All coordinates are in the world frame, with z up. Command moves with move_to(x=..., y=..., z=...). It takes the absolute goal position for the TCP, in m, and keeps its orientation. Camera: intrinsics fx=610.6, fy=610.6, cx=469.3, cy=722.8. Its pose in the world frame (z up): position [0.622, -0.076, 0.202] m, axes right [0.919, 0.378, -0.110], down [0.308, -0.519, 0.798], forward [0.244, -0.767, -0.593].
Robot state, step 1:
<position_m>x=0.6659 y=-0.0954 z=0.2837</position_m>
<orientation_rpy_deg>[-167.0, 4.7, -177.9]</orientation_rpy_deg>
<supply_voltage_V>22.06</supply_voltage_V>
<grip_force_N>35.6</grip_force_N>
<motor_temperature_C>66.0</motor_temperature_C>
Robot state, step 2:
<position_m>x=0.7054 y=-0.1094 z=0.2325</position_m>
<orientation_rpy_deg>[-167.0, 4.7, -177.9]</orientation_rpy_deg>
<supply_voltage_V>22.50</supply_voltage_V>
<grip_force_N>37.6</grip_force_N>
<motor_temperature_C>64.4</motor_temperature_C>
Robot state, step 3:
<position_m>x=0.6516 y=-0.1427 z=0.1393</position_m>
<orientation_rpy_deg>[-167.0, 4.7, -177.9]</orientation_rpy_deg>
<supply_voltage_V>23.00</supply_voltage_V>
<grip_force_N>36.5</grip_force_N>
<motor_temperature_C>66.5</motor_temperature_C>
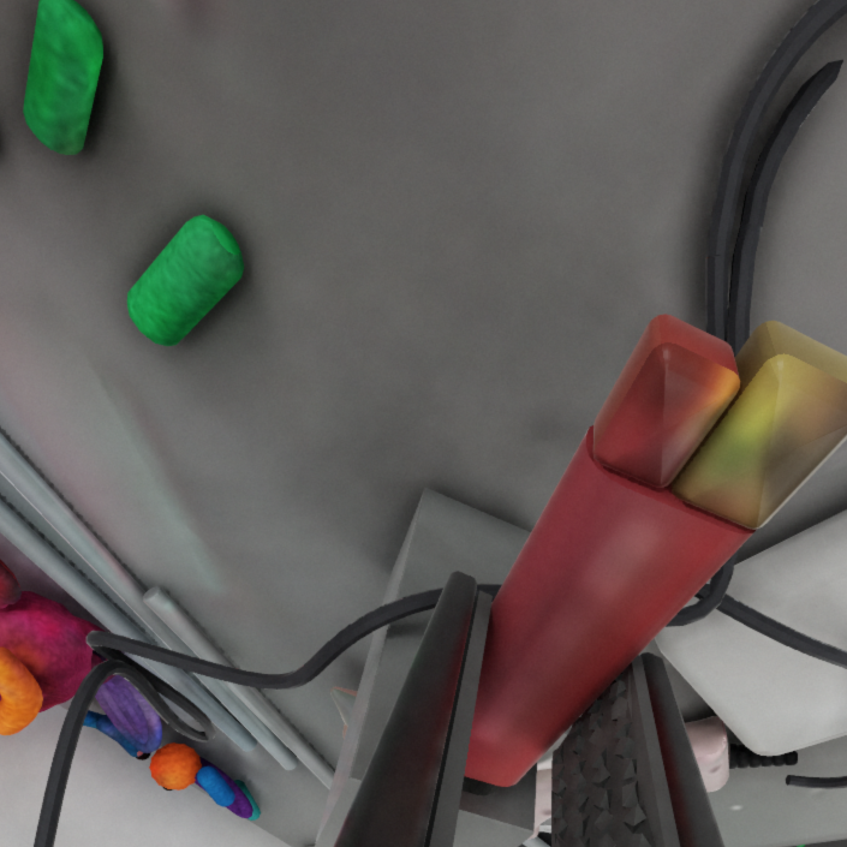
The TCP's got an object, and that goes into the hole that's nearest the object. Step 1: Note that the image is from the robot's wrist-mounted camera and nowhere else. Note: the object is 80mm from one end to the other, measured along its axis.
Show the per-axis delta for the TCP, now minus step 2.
x=-0.0538 y=-0.0333 z=-0.0932
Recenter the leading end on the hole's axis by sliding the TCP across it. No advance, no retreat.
move_to(x=0.6485, y=-0.1427, z=0.1379)
